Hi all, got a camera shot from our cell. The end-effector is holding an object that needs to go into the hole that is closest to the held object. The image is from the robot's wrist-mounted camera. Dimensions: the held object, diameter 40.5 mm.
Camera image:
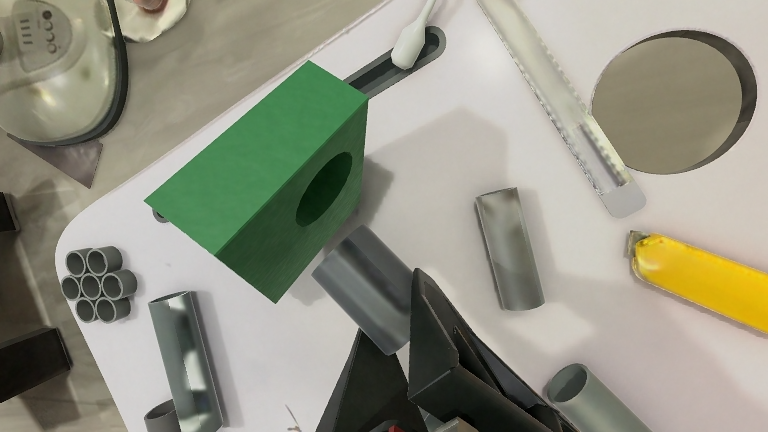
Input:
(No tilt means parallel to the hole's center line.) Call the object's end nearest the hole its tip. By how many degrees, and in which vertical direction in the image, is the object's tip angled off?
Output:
10° up
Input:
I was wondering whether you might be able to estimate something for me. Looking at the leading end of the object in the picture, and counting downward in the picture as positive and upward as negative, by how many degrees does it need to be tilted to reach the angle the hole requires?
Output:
+10°
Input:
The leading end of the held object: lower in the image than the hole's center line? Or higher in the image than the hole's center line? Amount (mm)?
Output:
lower, 22.1 mm
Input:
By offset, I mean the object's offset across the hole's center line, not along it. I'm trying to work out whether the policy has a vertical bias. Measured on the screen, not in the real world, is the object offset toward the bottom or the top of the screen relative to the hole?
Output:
Bottom
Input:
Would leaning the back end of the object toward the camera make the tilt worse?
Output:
No
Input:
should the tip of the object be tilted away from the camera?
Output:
yes
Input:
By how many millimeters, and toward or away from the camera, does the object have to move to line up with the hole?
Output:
13.0 mm toward the camera.
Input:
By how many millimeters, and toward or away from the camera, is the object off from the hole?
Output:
13.0 mm away from the camera.
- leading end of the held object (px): [338, 249]
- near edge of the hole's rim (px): [313, 177]
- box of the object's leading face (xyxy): [310, 223, 365, 276]
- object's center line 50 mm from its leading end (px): [403, 316]
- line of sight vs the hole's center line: 71°
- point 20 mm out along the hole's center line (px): [356, 211]
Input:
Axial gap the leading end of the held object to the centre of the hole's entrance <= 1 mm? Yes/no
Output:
no
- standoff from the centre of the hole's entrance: 21.6 mm
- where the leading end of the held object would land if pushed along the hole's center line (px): [308, 227]
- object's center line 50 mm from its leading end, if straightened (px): [414, 304]
